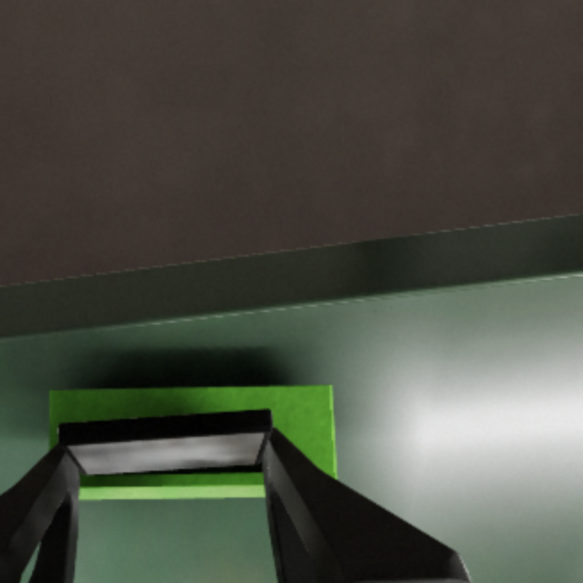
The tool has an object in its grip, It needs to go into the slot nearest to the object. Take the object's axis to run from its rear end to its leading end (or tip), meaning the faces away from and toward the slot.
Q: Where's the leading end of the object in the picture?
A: (170, 460)

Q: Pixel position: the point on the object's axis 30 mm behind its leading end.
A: (164, 430)

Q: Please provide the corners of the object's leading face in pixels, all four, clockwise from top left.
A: (81, 457), (259, 445), (261, 464), (81, 476)

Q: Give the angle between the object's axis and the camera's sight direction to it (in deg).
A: 14 degrees

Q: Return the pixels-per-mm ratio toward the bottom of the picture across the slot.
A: 3.4

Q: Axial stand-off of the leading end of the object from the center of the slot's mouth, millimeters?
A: Unclear from nearly end-on: about 0 to 15 mm. A side view would settle it.

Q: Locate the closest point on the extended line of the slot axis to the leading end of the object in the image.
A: (177, 457)

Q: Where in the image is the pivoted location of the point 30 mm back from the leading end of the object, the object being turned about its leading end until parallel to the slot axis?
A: (171, 438)

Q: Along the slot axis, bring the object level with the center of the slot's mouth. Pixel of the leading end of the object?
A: (170, 462)

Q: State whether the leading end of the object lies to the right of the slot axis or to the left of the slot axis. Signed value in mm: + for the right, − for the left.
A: -2.0

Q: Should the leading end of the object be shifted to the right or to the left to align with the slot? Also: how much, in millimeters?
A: right, 2.0 mm

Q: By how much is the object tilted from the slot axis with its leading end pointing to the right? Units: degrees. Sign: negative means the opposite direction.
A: 3

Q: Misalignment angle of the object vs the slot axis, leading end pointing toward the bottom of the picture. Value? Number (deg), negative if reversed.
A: 4

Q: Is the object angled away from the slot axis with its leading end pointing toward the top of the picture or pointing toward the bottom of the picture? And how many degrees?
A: down, 4 degrees

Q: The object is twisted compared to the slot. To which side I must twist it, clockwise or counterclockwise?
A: Clockwise

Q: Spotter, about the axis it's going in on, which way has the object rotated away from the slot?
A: Counterclockwise
